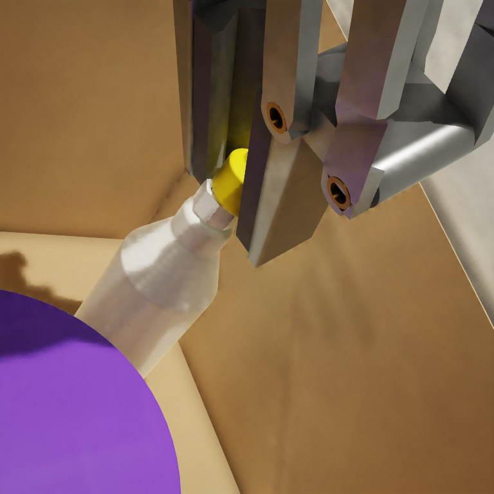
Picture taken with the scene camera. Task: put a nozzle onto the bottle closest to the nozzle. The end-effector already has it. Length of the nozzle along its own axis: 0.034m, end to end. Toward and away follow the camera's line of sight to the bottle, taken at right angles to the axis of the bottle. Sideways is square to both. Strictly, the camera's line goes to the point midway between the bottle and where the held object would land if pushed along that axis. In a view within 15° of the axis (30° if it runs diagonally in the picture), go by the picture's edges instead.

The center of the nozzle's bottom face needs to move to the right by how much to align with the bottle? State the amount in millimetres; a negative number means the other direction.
-3.7
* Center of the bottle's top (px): [227, 193]
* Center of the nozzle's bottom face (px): [239, 198]
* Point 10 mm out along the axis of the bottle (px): [245, 169]
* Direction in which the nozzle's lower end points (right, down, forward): [-0.53, 0.62, 0.58]

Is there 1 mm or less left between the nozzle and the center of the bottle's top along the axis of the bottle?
Yes
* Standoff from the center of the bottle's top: 0.5 mm
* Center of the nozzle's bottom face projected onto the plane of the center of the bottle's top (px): [238, 199]
